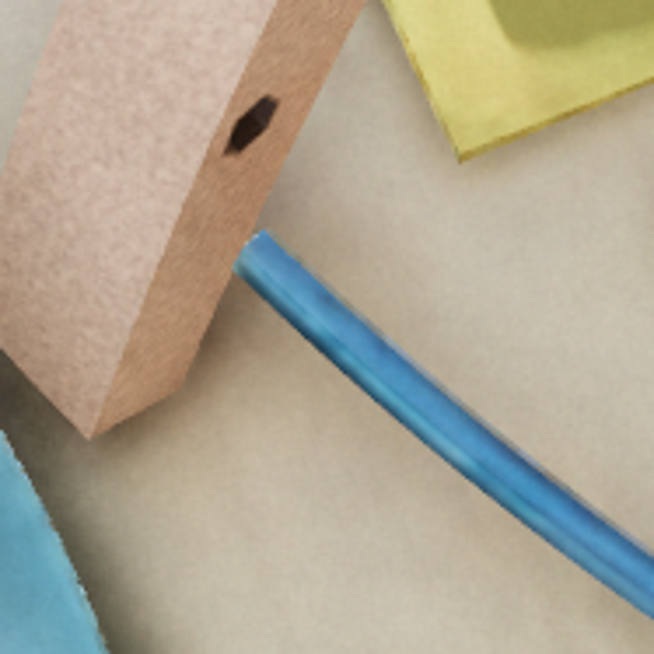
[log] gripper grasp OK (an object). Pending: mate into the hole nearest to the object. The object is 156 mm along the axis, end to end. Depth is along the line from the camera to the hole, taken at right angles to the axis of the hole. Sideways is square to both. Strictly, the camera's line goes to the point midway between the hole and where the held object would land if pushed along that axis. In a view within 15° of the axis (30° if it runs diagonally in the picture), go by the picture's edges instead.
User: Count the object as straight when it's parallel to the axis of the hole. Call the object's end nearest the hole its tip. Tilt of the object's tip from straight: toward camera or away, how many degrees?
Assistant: Toward, 6°
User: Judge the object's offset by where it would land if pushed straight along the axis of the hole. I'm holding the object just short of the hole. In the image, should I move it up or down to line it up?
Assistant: up
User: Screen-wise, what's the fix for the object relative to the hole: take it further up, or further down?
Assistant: Take it further up on the screen.
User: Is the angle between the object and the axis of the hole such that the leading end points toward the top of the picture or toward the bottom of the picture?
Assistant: Up
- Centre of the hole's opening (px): (251, 124)
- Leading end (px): (250, 246)
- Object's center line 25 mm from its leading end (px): (393, 377)
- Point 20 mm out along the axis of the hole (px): (364, 219)
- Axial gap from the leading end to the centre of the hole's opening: 9 mm
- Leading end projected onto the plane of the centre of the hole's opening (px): (202, 202)
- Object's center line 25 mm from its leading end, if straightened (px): (397, 368)
